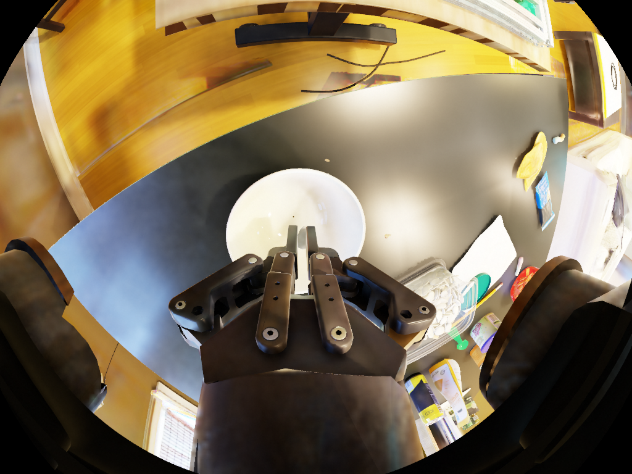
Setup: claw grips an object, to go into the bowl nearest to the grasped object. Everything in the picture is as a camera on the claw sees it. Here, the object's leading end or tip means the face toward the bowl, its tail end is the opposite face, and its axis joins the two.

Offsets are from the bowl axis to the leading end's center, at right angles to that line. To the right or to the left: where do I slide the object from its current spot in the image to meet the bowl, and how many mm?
To the left, 5.0 mm
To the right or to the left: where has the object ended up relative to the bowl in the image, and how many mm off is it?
To the right, 5.0 mm
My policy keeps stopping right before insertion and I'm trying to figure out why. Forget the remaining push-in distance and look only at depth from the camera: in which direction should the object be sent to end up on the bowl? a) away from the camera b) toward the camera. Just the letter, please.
a
